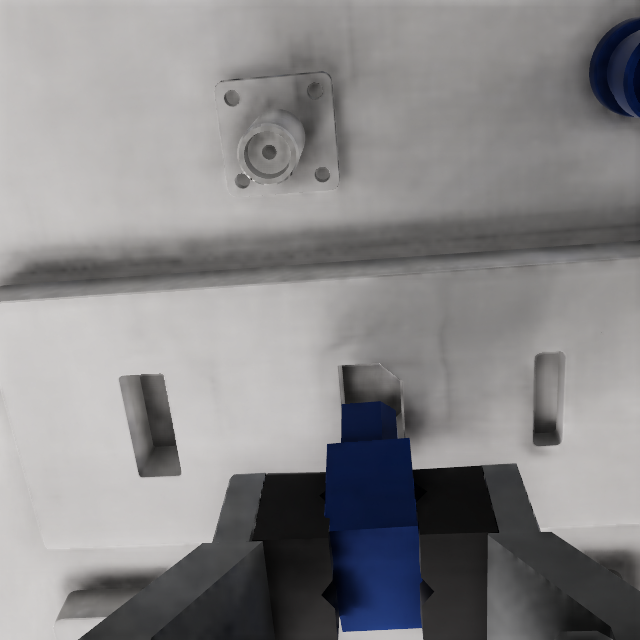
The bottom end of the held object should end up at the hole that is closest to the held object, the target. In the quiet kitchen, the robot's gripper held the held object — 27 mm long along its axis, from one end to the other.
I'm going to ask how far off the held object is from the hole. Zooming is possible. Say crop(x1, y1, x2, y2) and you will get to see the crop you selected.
crop(170, 250, 560, 640)
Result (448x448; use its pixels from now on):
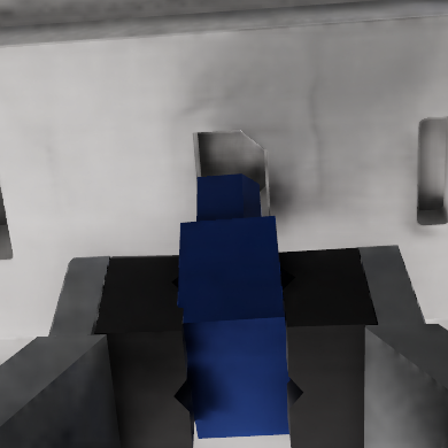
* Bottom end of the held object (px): (232, 219)
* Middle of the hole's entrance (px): (233, 189)
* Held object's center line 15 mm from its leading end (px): (235, 302)
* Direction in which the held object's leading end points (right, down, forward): [0.03, -0.56, 0.83]
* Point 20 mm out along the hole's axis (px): (236, 271)
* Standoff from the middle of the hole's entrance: 4.7 mm
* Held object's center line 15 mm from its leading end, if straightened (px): (235, 284)
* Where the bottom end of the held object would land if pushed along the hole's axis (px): (232, 202)

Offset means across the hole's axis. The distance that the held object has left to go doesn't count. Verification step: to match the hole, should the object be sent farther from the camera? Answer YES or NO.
NO

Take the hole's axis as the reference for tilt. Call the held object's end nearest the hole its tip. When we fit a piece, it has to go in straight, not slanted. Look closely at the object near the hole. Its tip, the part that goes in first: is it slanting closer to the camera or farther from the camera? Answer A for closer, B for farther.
A
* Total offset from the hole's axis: 2.1 mm
